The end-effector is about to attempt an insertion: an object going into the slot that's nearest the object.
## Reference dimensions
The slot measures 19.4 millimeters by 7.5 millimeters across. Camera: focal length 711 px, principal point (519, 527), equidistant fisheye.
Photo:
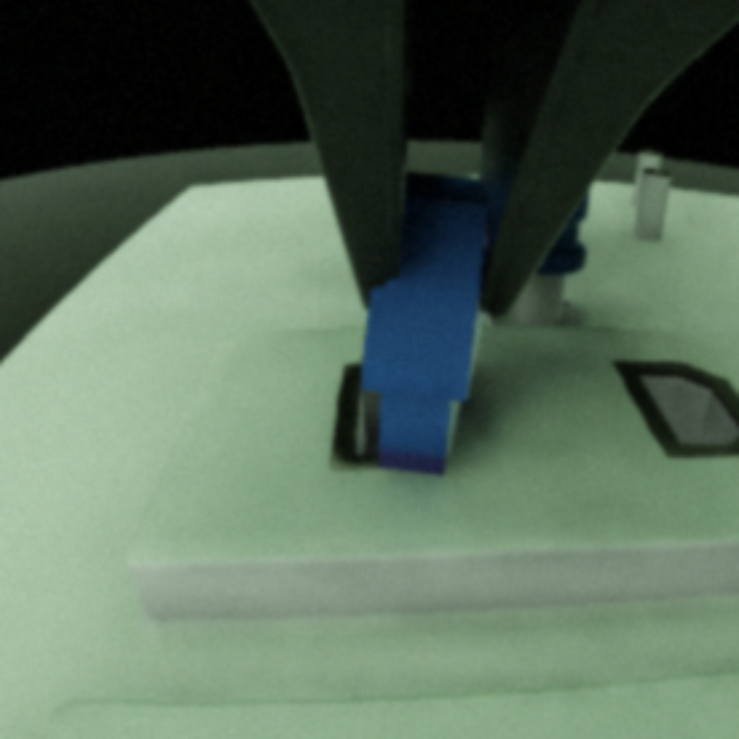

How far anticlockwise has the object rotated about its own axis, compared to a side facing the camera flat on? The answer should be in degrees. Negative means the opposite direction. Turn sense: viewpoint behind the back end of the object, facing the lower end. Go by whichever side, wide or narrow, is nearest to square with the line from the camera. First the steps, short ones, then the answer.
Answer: Across its lower end, its midline runs from (395, 417) to (455, 425)
Square to the camera, that would run from (395, 419) to (455, 423)
So it's rolled about 7° clockwise
Answer: -7
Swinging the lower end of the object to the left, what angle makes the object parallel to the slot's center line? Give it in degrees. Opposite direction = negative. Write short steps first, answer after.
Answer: Lower end at (425, 421)
20 mm back along its center line: (439, 246)
If it were straight, that would be at (427, 243)
The difference has a component of 11.1 px to the right
At about 10.52 px/mm, that's 11.1 / 10.52 = 1.1 mm
Its back end leans asin(1.1 / 20) = 3° that way, so its lower end points to the left
Answer: -3
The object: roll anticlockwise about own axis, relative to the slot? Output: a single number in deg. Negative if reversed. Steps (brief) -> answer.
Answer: Across its lower end, its midline runs from (395, 417) to (455, 425)
Matched to the slot, that would run from (395, 420) to (455, 422)
So it's rolled about 11° clockwise
Answer: -11
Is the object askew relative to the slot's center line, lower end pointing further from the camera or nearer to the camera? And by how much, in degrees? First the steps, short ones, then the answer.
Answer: Lower end at (425, 421)
20 mm back along its center line: (439, 246)
If it were straight, that would be at (427, 243)
The difference has a component of 2.6 px nearer to the camera
At about 2.95 px/mm, that's 2.6 / 2.95 = 0.9 mm
Its back end leans asin(0.9 / 20) = 3° that way, so its lower end points further from the camera
Answer: further, 3°
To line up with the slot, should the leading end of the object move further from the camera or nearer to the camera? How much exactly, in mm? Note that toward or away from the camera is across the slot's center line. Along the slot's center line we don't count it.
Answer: further, 4.8 mm
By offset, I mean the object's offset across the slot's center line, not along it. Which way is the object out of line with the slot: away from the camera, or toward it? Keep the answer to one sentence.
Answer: It is out of line toward the camera.
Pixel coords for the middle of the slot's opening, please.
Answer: (389, 407)
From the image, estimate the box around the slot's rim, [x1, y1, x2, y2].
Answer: [353, 369, 425, 455]
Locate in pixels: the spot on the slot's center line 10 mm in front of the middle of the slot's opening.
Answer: (388, 327)
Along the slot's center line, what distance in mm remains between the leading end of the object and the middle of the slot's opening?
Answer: 0.9 mm
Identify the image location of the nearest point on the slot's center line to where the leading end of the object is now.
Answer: (389, 400)
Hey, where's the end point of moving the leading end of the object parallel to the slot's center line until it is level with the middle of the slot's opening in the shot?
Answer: (425, 428)
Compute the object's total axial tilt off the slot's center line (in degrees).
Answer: 4°
